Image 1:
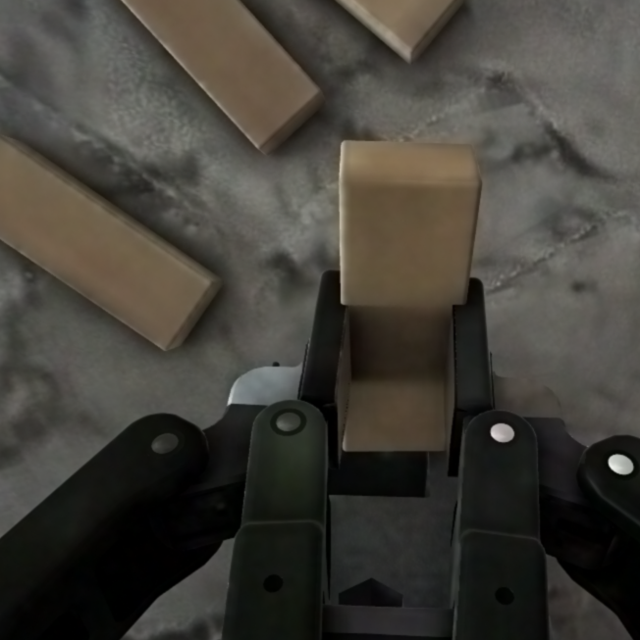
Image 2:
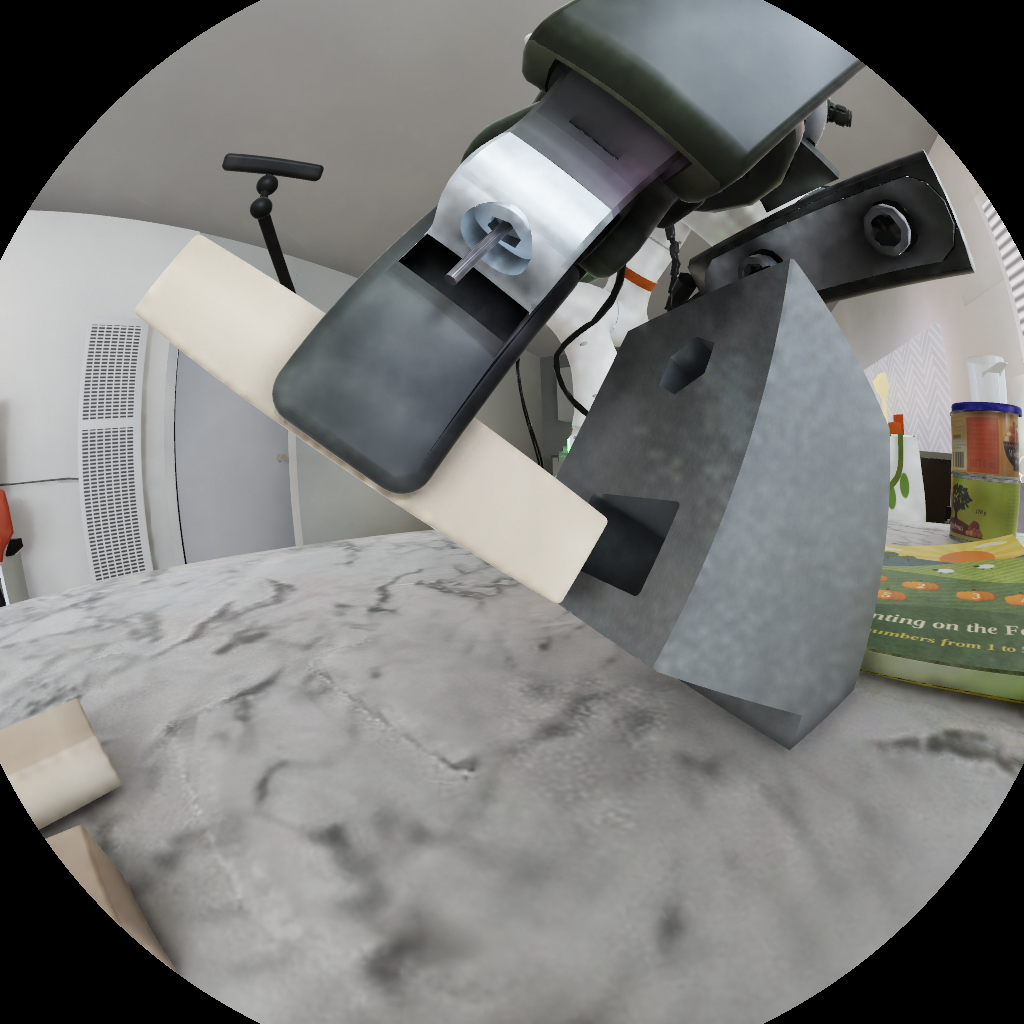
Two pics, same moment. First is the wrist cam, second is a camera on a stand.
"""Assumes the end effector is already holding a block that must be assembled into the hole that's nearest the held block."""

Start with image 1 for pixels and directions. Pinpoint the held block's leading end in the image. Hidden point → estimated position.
(394, 429)
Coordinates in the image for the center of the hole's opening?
(376, 471)
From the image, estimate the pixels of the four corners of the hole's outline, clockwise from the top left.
(326, 447), (428, 450), (430, 497), (320, 494)
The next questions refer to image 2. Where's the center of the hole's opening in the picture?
(612, 536)
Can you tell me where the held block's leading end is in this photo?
(549, 550)
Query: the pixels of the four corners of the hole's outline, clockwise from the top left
(593, 492), (681, 501), (637, 597), (559, 560)
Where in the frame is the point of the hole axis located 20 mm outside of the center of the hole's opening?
(516, 479)
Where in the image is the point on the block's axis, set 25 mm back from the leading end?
(426, 466)
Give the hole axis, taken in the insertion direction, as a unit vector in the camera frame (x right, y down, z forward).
[0.83, 0.45, 0.33]
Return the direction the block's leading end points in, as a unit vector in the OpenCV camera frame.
[0.78, 0.54, 0.32]
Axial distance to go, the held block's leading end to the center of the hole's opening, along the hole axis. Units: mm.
8 mm
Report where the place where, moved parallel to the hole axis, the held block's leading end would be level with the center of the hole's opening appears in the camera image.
(583, 567)
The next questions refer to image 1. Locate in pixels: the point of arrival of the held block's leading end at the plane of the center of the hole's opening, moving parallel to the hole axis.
(393, 451)
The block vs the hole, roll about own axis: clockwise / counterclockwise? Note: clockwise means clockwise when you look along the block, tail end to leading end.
Counterclockwise
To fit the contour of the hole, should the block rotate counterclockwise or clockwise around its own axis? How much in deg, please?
3 deg clockwise
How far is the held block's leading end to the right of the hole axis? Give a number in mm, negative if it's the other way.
4
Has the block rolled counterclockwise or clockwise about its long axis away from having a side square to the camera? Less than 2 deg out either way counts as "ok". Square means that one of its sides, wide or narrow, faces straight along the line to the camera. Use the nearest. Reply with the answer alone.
Counterclockwise
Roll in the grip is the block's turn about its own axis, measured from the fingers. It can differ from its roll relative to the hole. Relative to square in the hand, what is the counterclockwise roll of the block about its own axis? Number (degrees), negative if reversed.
4
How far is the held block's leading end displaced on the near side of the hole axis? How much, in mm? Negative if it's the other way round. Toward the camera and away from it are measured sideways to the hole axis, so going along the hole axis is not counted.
-7
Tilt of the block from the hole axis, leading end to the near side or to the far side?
Far side
